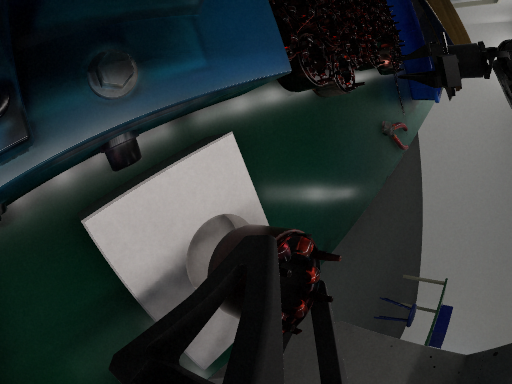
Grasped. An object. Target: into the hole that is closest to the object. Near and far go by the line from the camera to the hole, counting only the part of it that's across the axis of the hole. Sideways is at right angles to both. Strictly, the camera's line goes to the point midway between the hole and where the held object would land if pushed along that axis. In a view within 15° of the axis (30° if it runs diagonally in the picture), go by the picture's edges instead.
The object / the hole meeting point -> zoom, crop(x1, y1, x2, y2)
crop(120, 164, 340, 384)
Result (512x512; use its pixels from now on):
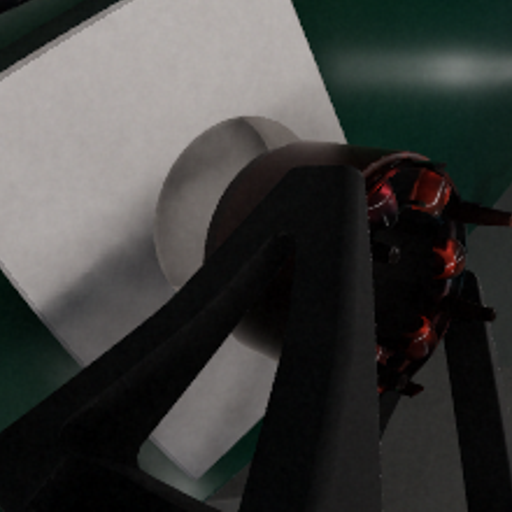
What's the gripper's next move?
Tilt the object's rear end 4 degrees down in the image, pivoting on its leading end. Shift the object 3 mm up in the image. Then slide it straight in.
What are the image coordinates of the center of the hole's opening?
(244, 216)
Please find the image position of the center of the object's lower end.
(286, 246)
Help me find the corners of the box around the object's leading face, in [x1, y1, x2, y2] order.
[203, 146, 352, 342]
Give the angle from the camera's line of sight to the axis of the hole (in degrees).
40 degrees
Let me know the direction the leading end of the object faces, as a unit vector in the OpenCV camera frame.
[-0.73, 0.00, 0.68]
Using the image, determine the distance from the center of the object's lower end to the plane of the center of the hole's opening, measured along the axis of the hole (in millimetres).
17 mm
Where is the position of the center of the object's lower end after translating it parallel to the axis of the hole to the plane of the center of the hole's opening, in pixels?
(240, 227)
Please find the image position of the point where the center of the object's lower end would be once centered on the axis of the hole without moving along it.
(290, 234)
